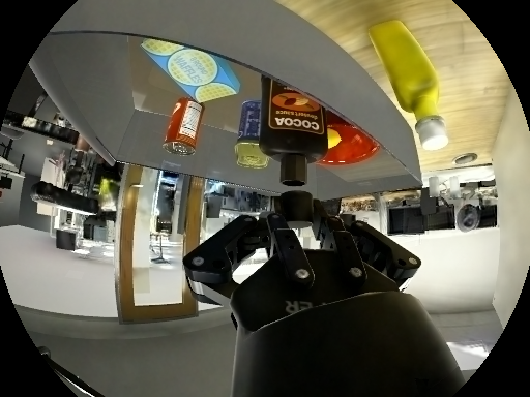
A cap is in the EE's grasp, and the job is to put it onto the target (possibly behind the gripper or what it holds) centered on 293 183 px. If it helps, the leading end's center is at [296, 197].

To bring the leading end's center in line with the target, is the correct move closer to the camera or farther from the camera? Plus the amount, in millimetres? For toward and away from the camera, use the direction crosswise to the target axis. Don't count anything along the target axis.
Can't tell exactly from this view: probably between 13.0 mm closer and 2.0 mm farther. A closer look or another angle would help.
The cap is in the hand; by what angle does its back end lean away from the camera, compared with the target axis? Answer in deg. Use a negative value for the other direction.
-11
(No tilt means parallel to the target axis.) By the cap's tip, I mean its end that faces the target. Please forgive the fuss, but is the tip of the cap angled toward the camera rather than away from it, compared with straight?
No
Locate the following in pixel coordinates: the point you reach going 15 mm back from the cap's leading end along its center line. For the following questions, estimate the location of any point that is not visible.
[296, 212]
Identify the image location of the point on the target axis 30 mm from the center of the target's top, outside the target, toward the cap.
[292, 216]
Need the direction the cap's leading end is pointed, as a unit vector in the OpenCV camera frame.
[0.06, -0.93, 0.36]
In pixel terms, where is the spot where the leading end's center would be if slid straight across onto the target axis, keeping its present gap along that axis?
[293, 196]
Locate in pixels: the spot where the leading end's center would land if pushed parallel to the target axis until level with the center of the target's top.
[296, 184]
